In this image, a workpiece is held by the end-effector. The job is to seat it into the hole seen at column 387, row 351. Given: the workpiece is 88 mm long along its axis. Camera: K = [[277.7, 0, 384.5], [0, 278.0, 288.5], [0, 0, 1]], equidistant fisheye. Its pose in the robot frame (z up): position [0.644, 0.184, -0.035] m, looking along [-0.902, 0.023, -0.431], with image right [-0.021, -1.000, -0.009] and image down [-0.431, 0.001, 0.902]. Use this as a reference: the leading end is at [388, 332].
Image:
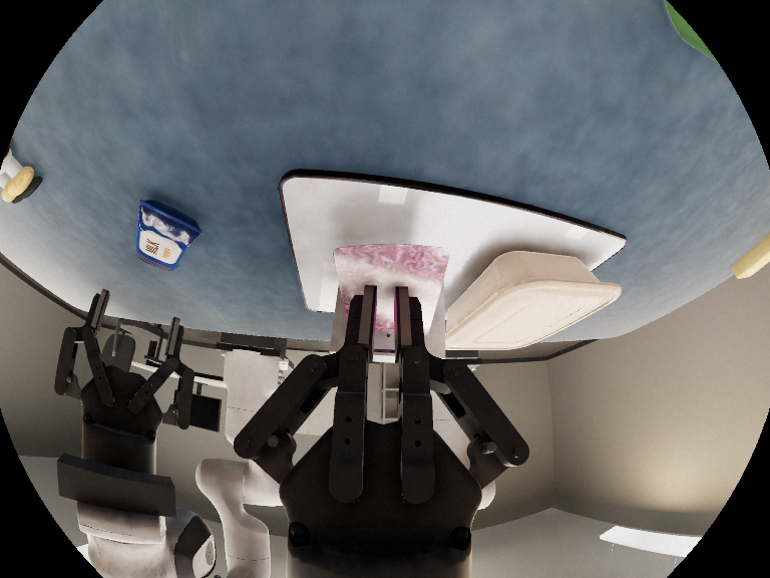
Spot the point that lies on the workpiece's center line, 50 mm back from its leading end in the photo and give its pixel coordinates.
[390, 292]
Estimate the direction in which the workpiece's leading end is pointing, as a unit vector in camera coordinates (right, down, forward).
[-0.01, 0.60, 0.80]
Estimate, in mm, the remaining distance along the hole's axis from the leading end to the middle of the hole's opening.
Hard to tell when looking along the axis: about 15 to 38 mm. A side view would help.
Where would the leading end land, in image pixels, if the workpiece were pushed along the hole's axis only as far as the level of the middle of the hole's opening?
[388, 340]
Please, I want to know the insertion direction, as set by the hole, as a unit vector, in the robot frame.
[-1.00, 0.02, 0.00]
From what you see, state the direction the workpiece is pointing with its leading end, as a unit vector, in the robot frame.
[-0.98, 0.03, 0.19]
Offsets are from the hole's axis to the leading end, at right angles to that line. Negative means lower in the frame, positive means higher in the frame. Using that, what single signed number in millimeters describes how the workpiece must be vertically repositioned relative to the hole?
-8.8 mm
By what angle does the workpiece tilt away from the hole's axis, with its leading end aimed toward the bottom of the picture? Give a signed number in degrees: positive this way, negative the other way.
11
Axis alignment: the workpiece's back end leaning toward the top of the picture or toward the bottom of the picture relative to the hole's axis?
Up
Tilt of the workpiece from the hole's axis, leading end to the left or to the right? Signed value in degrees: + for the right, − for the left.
-1
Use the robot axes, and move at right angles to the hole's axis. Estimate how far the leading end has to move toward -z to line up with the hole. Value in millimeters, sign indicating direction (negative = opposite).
-8.8
